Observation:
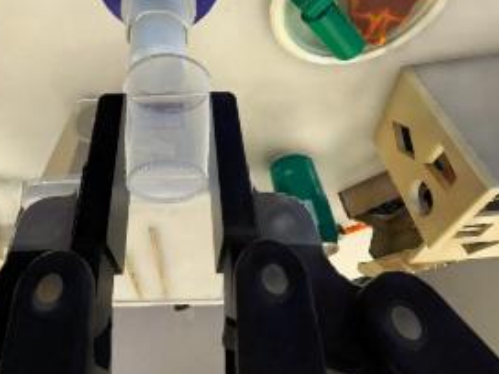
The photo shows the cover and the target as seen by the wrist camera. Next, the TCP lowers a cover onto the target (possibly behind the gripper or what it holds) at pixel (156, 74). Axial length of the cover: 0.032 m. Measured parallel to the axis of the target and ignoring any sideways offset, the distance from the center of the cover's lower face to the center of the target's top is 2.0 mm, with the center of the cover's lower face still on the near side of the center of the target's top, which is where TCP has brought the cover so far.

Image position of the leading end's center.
[167, 85]
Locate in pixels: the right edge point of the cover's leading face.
[211, 86]
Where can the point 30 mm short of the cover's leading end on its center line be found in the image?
[166, 179]
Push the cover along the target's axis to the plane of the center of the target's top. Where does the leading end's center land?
[167, 80]
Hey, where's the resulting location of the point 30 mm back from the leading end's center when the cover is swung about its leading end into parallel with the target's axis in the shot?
[168, 179]
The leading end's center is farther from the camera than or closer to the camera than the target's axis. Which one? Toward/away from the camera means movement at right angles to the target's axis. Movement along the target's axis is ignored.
Farther
